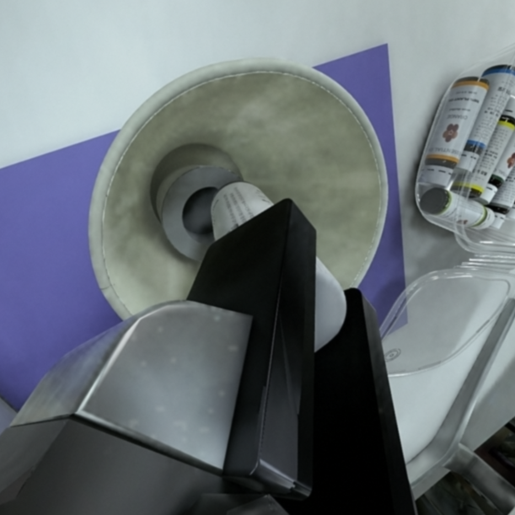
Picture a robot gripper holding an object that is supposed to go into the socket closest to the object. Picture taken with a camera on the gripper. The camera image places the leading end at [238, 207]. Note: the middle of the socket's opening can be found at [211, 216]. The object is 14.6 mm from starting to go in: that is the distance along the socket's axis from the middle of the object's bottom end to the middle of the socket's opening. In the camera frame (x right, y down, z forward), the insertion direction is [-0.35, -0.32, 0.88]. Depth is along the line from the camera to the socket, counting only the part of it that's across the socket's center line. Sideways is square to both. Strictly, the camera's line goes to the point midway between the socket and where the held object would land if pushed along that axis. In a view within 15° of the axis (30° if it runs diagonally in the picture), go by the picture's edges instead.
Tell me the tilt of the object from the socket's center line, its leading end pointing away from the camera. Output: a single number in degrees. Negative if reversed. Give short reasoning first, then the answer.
Leading end at [238, 207]
10 mm back along its center line: [241, 213]
If it were straight, that would be at [245, 211]
The difference has a component of 2.4 px closer to the camera
At about 2.32 px/mm, that's 2.4 / 2.32 = 1.0 mm
Its tail end leans asin(1.0 / 10) = 6° that way, so its leading end points farther from the camera
So: 6
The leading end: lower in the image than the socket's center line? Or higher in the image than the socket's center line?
higher
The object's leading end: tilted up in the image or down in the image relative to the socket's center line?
up
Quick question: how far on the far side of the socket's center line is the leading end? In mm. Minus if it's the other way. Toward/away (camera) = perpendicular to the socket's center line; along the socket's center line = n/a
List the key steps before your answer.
Leading end at [238, 207], socket at [211, 216]
Gap along the axis ≈ 14.6 mm
Pushed straight in, it lands at [228, 203]
Its miss has a component of 7.5 px farther from the camera
Scale that way ≈ 2.01 px/mm
Offset = 7.5 / 2.01 = 3.7 mm
So: 3.7
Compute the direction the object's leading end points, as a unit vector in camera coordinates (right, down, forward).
[-0.17, -0.43, 0.89]
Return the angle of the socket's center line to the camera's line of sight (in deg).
17 deg
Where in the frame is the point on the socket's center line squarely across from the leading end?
[219, 222]
